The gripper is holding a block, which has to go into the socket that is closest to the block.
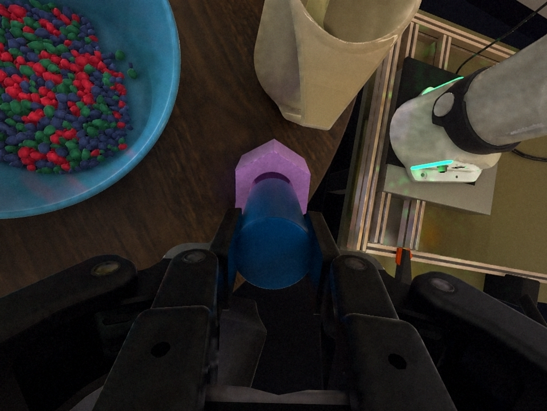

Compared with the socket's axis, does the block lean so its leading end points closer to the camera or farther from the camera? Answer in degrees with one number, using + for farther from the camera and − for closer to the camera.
6

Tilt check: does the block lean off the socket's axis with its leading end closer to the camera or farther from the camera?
farther

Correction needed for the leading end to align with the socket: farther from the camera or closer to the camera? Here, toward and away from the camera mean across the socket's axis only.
farther

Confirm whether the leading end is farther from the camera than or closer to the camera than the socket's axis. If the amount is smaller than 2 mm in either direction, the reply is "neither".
closer
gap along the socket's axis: 2.34 cm
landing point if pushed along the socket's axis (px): (272, 187)
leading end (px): (272, 202)
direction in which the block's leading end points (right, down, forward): [-0.01, -0.33, 0.94]
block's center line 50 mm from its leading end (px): (272, 242)
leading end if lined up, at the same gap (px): (271, 208)
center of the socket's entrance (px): (271, 193)
